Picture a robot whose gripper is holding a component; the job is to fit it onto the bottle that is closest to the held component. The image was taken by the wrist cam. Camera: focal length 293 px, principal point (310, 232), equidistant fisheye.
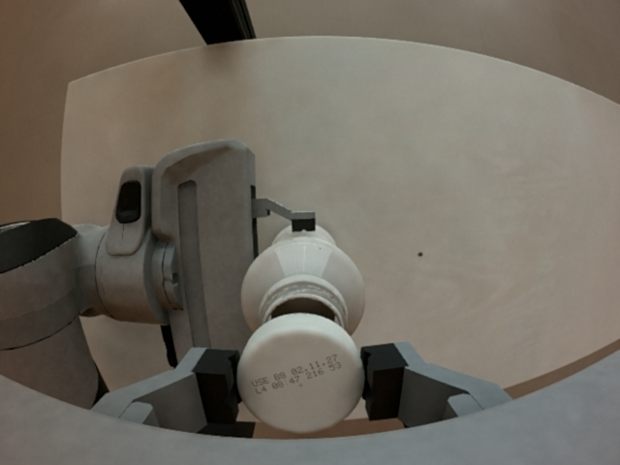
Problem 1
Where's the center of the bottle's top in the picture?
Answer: (302, 333)
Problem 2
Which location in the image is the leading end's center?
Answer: (300, 367)
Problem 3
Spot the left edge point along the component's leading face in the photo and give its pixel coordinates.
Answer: (242, 365)
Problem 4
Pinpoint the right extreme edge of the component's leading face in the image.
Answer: (359, 367)
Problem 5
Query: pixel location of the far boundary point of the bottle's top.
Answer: (302, 368)
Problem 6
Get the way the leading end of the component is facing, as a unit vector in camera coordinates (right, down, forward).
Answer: [-0.02, 0.00, 1.00]
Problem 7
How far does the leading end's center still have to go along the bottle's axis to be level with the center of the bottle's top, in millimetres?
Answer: 23 mm
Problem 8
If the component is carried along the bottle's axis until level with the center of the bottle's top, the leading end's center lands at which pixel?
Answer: (301, 337)
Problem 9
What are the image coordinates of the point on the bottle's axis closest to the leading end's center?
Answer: (302, 363)
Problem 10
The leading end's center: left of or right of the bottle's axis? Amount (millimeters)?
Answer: left, 1 mm
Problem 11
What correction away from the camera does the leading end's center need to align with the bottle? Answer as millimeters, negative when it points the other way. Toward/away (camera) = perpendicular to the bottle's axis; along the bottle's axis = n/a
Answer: -2
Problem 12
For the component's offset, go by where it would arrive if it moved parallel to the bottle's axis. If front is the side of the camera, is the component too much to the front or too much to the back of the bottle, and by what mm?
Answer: Too much to the back, 2 mm.
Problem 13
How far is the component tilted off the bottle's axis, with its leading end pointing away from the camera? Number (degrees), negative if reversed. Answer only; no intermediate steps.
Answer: 5.8
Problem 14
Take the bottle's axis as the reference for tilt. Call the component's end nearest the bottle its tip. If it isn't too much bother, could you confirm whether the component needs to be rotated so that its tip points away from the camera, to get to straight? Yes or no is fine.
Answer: No
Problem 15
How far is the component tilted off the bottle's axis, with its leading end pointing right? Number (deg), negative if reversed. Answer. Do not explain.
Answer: -0.1
